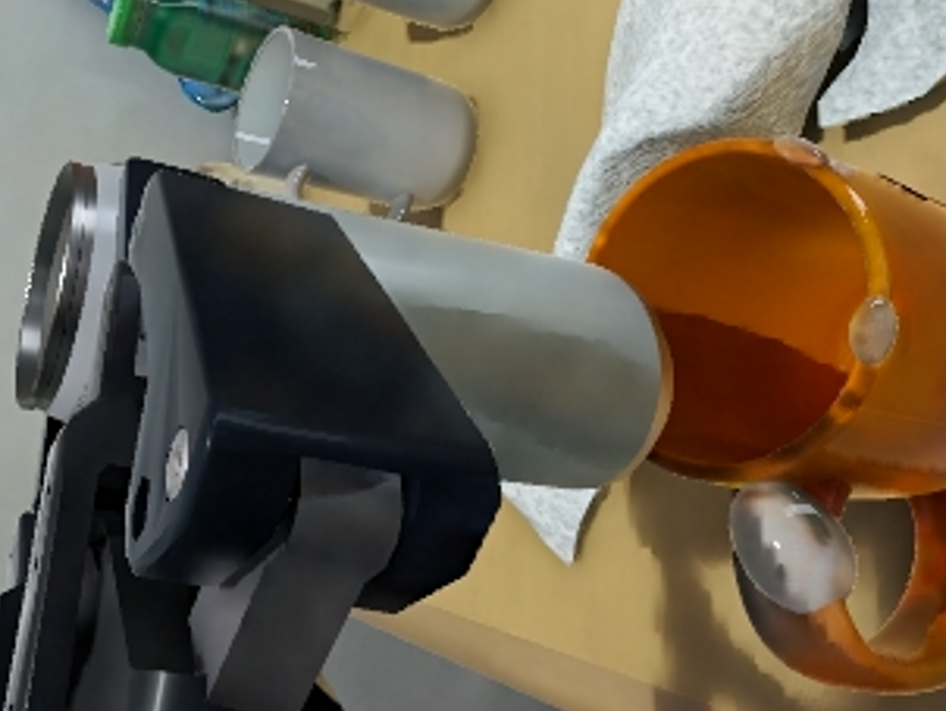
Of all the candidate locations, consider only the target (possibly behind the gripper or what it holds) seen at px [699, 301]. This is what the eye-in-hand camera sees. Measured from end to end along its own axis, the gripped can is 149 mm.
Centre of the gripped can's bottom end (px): [600, 377]
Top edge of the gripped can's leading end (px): [614, 289]
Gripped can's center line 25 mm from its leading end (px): [522, 364]
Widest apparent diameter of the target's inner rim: 319 px
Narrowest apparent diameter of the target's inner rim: 279 px
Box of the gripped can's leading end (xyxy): [536, 289, 677, 471]
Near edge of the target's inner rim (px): [866, 327]
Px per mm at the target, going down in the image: 4.0
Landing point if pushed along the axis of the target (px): [633, 384]
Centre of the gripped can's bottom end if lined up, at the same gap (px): [664, 293]

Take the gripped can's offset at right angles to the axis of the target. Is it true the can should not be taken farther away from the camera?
Yes

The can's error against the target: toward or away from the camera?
Away

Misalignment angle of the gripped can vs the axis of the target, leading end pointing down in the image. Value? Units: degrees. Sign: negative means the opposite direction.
-1.3

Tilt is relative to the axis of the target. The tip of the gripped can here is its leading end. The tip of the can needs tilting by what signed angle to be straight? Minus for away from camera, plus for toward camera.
+1.7°

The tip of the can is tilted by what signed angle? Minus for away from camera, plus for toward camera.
-1.7°

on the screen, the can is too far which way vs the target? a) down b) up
a
